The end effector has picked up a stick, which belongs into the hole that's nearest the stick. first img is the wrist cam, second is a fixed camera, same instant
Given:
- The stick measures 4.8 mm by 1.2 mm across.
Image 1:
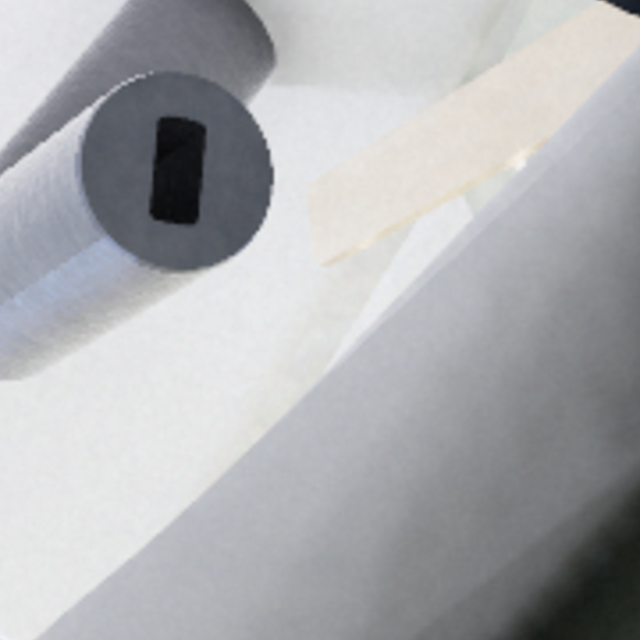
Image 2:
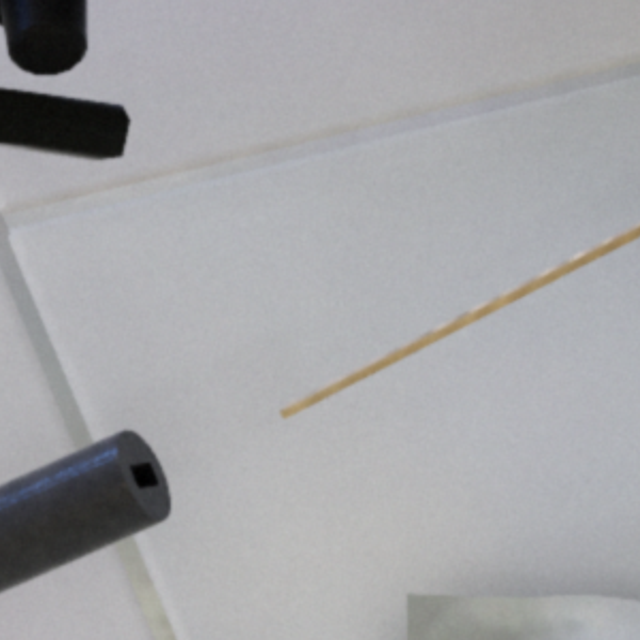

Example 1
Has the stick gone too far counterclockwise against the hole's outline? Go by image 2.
Yes
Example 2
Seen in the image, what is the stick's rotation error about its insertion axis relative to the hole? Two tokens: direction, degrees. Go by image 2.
anticlockwise 13
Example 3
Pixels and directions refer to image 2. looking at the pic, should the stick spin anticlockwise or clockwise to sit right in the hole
clockwise
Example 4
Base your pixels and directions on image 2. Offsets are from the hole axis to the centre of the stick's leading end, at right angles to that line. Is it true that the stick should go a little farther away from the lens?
Yes
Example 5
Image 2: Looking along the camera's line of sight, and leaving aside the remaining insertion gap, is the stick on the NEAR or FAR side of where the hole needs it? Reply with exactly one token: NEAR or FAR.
NEAR
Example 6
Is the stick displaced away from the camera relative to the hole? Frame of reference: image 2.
No
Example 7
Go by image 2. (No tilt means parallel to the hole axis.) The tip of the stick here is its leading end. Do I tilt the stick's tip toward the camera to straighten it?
Yes.
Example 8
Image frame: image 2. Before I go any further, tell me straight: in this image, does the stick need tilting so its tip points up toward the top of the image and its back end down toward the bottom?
Yes
